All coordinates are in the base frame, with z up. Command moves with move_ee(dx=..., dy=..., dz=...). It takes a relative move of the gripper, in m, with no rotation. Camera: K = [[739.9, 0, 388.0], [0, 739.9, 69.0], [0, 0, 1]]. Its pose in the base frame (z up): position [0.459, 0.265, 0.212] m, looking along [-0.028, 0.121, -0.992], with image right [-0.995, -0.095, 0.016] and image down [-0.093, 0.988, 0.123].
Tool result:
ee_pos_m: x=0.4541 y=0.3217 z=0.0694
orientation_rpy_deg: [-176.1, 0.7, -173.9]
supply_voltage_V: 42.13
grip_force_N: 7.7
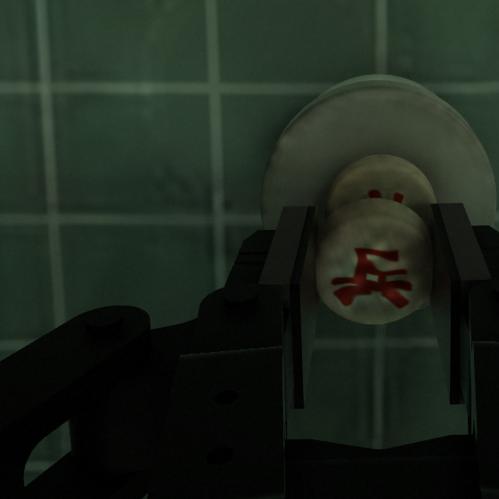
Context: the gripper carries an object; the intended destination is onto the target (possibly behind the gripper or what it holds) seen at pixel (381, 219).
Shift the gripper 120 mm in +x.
move_ee(dx=0.1200, dy=0.0000, dz=0.0000)
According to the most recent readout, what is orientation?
[-176.1, 0.7, -173.9]
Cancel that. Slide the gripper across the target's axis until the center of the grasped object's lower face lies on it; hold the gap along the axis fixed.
move_ee(dx=-0.0013, dy=-0.0046, dz=0.0000)
